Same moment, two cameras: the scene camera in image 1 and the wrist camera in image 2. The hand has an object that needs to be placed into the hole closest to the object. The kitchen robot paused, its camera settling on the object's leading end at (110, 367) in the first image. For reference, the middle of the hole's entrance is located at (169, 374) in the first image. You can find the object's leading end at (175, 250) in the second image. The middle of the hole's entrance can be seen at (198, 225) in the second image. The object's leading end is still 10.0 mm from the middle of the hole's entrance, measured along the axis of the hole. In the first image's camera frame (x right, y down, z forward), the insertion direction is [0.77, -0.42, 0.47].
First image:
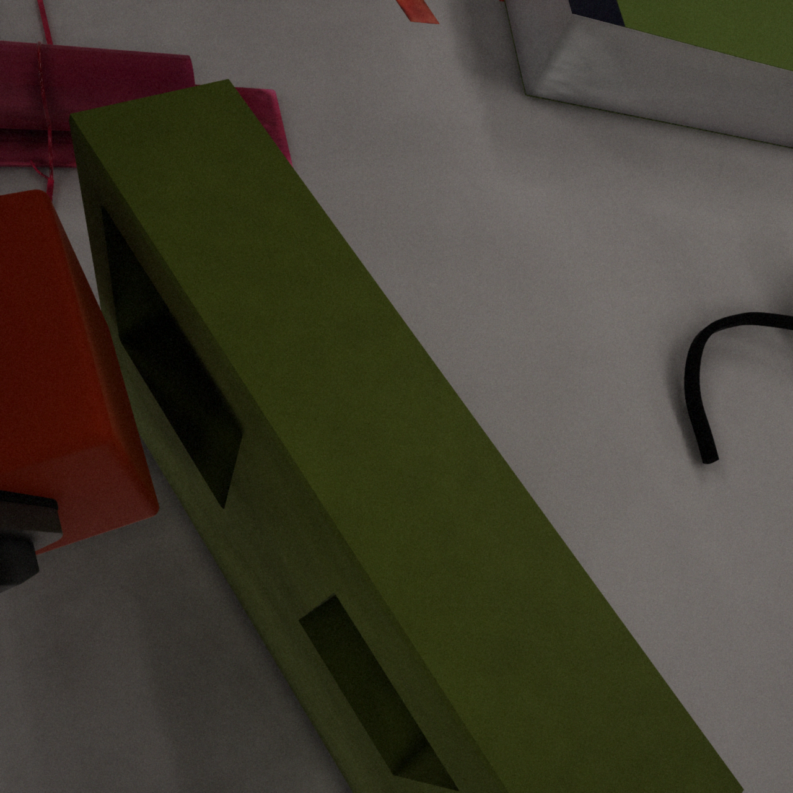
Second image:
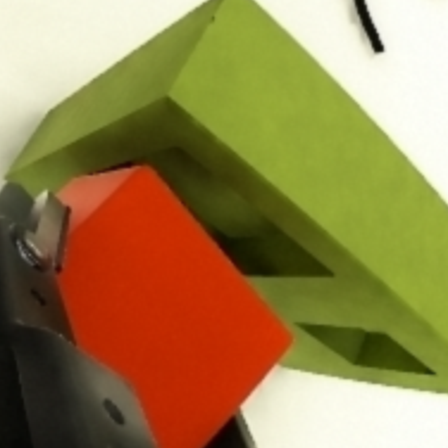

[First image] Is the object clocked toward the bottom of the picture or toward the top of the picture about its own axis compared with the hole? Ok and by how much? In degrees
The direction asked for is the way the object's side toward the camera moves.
2 deg up
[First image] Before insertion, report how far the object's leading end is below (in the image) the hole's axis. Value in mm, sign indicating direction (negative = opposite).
-5.9
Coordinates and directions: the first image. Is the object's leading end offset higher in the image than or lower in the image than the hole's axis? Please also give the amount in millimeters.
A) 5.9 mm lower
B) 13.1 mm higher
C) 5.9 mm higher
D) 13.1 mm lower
C
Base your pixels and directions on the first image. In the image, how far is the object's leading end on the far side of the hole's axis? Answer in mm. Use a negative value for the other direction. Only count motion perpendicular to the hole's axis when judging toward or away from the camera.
-1.9
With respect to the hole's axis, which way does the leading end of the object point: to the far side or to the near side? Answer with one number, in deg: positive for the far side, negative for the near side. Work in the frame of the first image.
-13
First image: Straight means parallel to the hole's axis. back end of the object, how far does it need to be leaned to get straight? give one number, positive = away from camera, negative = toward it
-13°
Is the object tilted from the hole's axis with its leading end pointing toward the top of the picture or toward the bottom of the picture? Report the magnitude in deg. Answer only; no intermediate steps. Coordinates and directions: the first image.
8 deg down
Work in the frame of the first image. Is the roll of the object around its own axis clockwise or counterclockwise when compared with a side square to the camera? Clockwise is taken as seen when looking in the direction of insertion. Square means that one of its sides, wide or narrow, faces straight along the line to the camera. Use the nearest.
Counterclockwise
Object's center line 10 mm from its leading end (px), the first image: (55, 381)
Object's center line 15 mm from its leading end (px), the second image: (130, 296)
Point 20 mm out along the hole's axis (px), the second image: (161, 296)
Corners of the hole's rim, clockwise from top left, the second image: (77, 178), (177, 144), (338, 277), (211, 275)
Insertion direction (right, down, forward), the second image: [0.47, -0.78, 0.40]
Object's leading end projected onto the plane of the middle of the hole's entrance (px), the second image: (194, 213)
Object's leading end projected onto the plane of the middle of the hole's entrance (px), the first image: (158, 347)
